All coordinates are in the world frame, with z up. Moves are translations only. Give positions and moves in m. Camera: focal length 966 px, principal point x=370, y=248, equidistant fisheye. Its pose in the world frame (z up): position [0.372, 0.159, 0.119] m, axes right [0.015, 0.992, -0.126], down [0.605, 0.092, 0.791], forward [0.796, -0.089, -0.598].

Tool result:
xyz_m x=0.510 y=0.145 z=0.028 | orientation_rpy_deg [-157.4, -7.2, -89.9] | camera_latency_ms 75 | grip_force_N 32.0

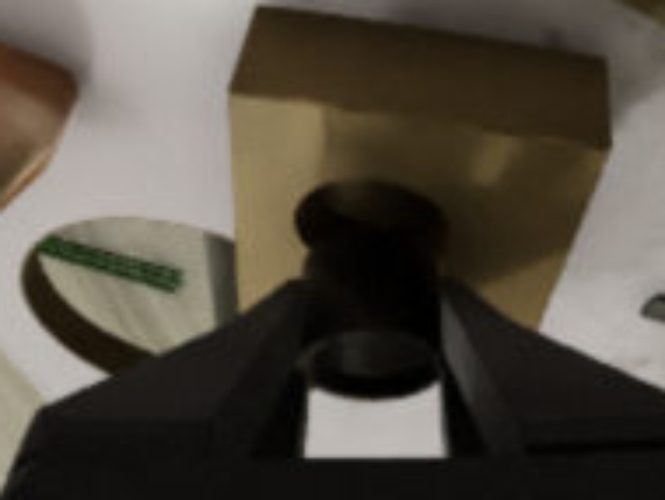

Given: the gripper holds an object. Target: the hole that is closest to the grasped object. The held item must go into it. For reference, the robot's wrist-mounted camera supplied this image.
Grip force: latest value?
32.0 N

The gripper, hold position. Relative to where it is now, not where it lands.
x=0.000 y=0.000 z=0.000

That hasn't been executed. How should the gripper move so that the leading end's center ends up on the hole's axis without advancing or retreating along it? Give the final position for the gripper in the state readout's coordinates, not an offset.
x=0.503 y=0.145 z=0.028
